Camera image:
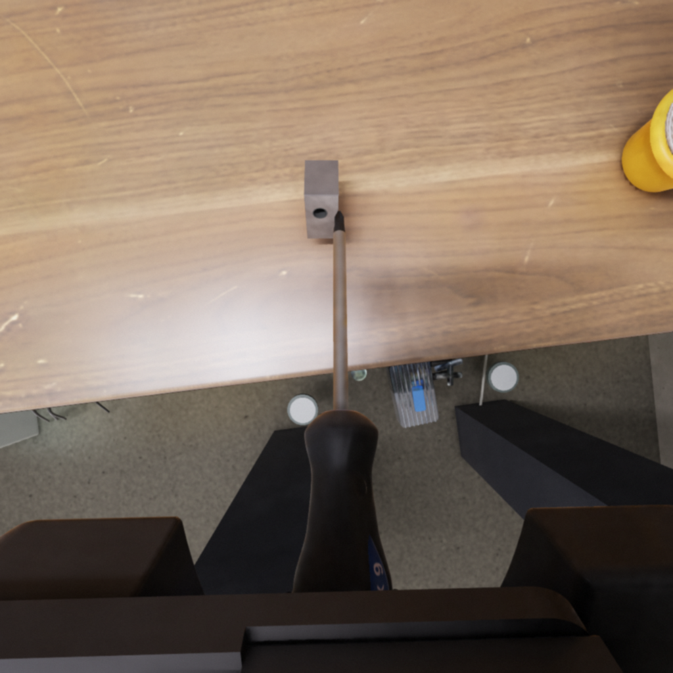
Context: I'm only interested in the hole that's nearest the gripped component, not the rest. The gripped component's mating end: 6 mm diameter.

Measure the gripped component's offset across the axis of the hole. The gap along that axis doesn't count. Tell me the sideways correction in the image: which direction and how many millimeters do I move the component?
Left, 10 mm

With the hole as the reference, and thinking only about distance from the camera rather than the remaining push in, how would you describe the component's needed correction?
Further from the camera

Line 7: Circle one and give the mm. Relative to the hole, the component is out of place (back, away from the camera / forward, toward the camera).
Forward, toward the camera, 4 mm
